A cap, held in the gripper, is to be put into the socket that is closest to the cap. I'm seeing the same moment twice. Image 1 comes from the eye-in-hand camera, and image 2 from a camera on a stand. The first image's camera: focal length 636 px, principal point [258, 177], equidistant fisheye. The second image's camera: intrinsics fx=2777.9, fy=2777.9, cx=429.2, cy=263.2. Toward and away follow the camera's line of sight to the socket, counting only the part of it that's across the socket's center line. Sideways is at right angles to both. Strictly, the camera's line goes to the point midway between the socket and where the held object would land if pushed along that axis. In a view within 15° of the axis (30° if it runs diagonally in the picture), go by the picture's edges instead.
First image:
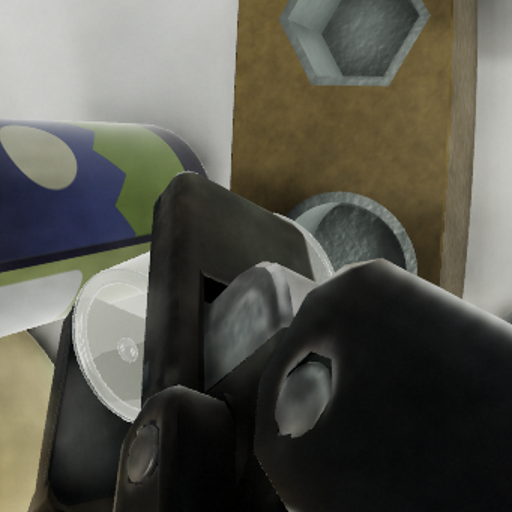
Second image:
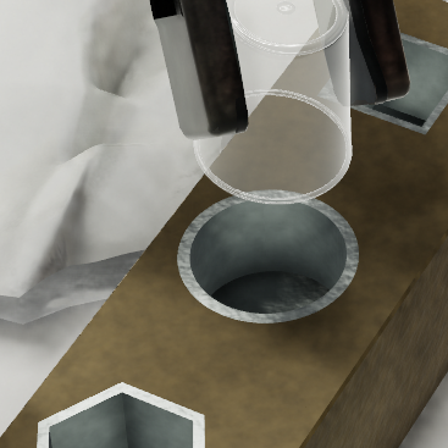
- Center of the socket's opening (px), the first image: [339, 271]
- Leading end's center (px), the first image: [264, 293]
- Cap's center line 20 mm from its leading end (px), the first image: [189, 324]
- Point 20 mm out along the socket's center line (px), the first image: [302, 290]
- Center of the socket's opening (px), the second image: [268, 254]
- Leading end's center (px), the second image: [272, 147]
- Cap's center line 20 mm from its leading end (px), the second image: [280, 64]
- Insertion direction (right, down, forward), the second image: [-0.01, 0.68, 0.74]
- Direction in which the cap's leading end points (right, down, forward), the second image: [-0.11, 0.67, 0.73]
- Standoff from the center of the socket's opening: 29.9 mm
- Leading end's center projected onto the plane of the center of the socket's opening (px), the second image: [278, 264]
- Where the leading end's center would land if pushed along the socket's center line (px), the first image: [327, 264]
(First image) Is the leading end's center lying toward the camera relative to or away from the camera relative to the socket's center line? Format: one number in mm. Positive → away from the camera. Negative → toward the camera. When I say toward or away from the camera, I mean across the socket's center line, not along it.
1.7
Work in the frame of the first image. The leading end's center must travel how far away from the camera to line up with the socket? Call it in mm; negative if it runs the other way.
-1.7
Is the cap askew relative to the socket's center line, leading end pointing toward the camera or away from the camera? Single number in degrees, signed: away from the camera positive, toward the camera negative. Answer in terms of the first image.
-6
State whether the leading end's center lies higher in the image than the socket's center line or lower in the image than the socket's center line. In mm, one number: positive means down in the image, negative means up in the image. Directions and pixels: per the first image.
-2.4
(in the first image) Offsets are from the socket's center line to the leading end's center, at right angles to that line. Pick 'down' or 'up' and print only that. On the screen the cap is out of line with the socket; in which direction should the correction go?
down
